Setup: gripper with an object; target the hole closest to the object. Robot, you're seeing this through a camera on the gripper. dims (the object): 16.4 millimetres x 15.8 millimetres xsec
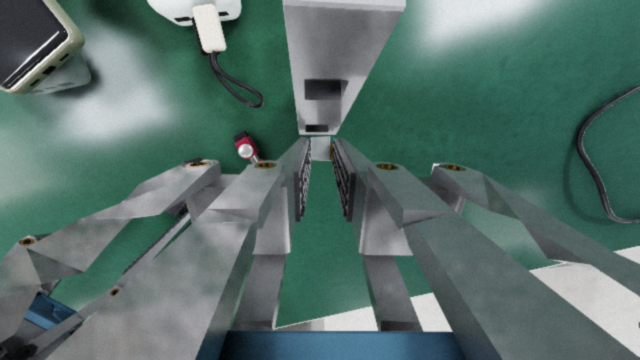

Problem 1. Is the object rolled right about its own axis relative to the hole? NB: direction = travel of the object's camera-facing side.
No
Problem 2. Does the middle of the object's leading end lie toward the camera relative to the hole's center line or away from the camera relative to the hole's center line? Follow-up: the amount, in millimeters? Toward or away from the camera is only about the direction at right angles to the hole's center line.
Unclear from this view: somewhere between 11 mm toward and 0 mm. I'd look again from closer, or from another side.
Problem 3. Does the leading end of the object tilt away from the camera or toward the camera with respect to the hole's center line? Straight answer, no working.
Toward
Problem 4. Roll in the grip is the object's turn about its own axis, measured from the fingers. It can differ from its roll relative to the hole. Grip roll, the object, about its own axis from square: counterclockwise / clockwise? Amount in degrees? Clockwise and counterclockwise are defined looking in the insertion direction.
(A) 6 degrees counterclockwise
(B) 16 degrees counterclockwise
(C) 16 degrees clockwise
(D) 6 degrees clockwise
B
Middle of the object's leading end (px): (323, 137)
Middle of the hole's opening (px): (317, 128)
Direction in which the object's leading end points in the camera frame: [-0.03, -0.99, -0.13]
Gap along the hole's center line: 7 mm
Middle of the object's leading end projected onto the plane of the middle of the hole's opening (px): (323, 127)
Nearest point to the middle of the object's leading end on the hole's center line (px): (317, 138)
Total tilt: 10 degrees
